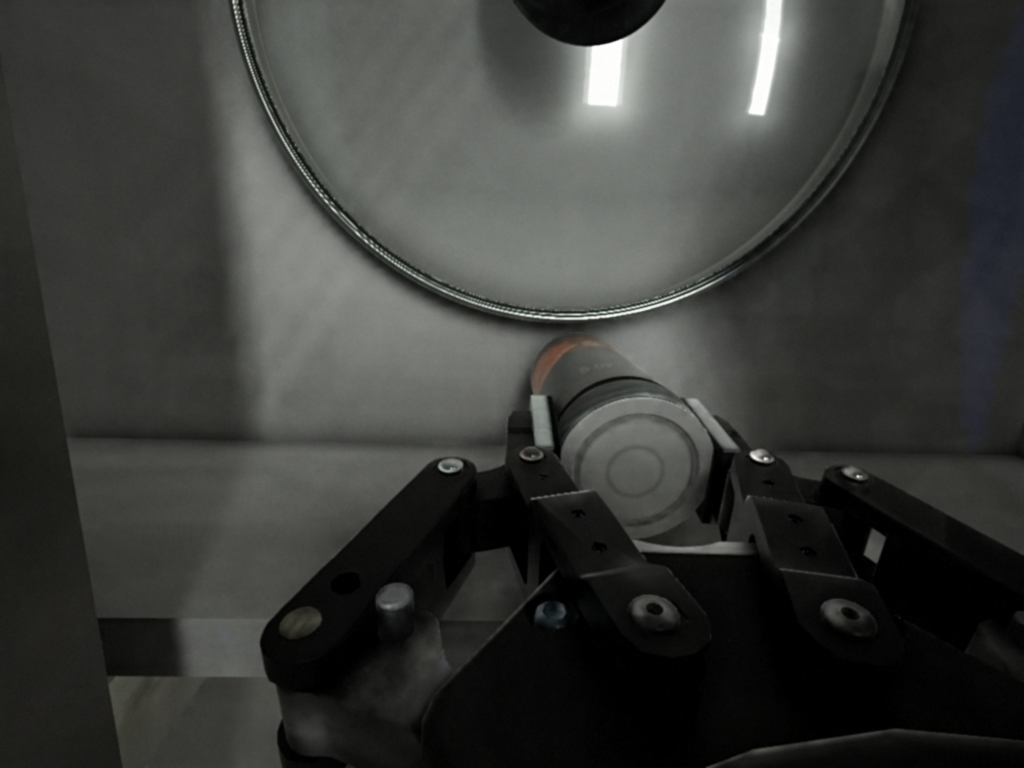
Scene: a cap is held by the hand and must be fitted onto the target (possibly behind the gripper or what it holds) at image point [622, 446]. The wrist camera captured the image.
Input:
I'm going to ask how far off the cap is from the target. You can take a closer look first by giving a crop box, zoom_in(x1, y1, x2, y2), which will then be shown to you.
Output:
zoom_in(540, 330, 780, 570)
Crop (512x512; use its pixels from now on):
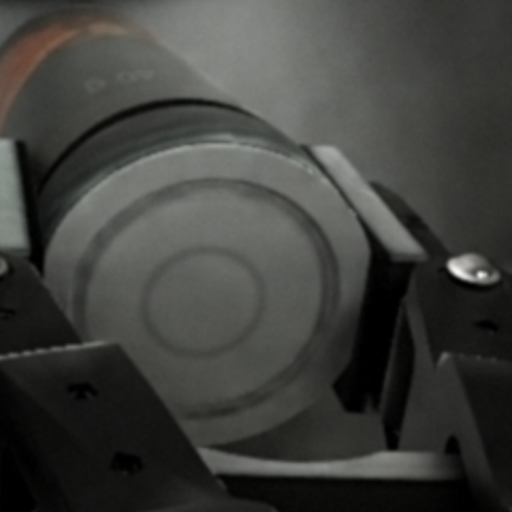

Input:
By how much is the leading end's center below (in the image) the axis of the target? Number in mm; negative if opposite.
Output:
-0.3

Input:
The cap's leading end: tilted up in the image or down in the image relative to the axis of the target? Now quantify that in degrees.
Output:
Up, 6.8°

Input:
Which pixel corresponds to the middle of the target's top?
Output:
[176, 247]

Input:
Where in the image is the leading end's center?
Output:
[180, 253]

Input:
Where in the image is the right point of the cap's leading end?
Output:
[336, 252]

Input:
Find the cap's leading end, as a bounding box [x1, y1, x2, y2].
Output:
[24, 106, 337, 387]

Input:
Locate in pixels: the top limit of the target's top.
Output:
[184, 96]

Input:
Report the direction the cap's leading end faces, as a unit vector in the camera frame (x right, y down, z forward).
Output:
[-0.02, -0.35, 0.94]

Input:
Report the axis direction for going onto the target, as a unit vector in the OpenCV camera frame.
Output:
[-0.03, -0.23, 0.97]

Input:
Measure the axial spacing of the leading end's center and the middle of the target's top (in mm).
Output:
2.9 mm

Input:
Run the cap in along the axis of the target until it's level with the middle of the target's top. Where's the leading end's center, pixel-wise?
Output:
[175, 246]

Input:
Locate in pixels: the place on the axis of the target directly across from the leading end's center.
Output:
[181, 255]
